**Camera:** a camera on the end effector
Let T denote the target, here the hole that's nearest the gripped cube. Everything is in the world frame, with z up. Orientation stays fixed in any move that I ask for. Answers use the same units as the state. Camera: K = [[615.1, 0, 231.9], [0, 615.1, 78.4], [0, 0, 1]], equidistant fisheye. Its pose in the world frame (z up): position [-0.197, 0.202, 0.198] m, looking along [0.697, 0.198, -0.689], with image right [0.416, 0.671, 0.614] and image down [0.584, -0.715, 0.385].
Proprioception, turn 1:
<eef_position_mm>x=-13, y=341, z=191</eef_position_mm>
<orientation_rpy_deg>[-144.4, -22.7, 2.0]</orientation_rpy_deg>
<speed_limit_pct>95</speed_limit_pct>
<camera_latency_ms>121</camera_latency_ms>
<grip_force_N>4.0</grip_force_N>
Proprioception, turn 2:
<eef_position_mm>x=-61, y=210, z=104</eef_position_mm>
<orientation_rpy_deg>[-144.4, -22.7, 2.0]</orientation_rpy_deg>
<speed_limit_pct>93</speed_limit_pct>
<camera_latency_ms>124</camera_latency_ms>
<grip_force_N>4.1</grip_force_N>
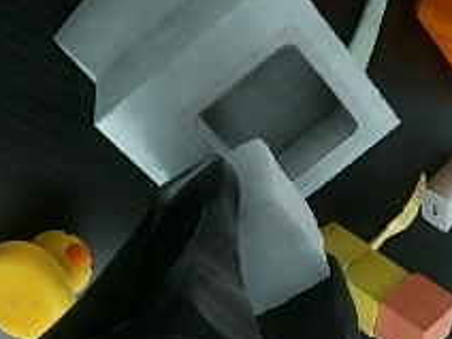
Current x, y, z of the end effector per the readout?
x=-61, y=210, z=104
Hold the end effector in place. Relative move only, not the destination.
x=0, y=0, z=0
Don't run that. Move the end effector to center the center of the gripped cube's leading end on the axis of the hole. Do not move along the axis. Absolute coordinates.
x=-70, y=231, z=108
